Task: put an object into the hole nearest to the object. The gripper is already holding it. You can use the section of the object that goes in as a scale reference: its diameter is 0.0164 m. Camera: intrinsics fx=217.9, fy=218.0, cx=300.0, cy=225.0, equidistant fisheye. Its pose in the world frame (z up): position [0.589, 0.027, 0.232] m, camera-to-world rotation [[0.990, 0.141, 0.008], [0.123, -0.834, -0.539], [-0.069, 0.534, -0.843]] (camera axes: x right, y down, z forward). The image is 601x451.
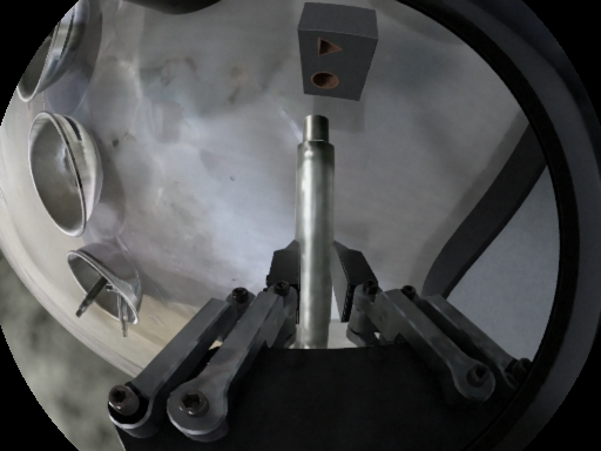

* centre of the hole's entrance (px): (324, 80)
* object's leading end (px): (315, 121)
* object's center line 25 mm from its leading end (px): (315, 157)
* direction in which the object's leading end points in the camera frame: [0.02, -1.00, 0.03]
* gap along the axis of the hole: 35 mm
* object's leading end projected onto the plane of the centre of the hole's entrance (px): (321, 80)
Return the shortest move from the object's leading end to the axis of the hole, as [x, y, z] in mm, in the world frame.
[2.3, 0.1, 0.2]
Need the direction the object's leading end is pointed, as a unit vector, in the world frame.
[-0.12, 0.82, -0.56]
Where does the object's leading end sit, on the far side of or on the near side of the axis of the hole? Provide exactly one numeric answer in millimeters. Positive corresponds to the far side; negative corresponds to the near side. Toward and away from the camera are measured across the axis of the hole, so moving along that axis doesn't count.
0
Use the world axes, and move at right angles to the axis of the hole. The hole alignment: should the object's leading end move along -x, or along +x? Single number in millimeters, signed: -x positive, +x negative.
-2
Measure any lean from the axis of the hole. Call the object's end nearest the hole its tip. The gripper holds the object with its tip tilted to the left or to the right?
The tip is tilted to the left.
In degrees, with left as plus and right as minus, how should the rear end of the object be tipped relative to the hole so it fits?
+6.8°
